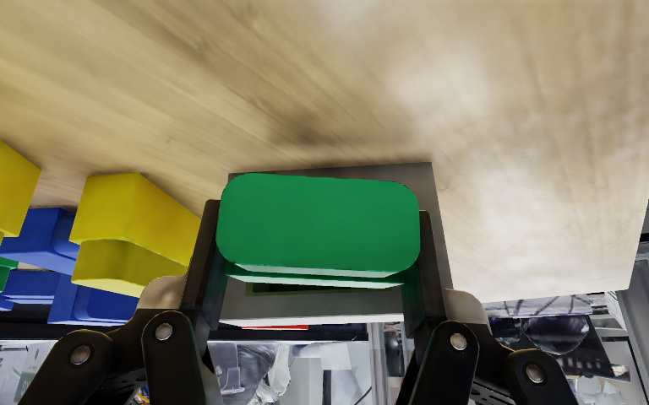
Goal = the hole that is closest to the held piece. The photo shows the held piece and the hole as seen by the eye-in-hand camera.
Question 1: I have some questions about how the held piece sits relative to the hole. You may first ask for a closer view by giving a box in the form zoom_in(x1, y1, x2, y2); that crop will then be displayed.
zoom_in(210, 100, 450, 340)
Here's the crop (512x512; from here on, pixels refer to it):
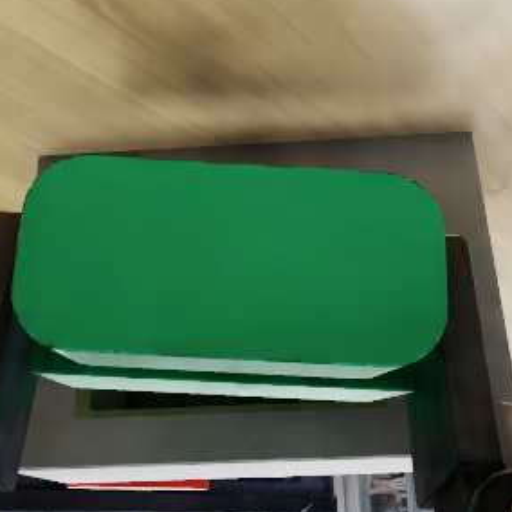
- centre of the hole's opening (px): (228, 335)
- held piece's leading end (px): (225, 320)
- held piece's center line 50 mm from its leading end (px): (231, 270)
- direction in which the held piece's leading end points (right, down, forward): [-0.04, 0.29, 0.96]
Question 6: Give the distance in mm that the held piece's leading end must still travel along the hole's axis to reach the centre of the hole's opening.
Can't tell exactly from nearly end-on: roughly 0 to 17 mm. A look from the side would help.
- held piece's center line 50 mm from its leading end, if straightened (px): (196, 233)
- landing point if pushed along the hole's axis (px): (230, 336)
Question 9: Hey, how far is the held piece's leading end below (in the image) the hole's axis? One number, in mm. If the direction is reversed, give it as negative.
+0.1
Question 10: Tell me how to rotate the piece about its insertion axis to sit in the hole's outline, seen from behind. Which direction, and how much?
Counterclockwise, 4 degrees
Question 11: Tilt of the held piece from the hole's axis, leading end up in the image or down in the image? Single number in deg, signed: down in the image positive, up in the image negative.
-7
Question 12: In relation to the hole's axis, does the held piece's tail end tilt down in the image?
yes
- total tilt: 9 deg
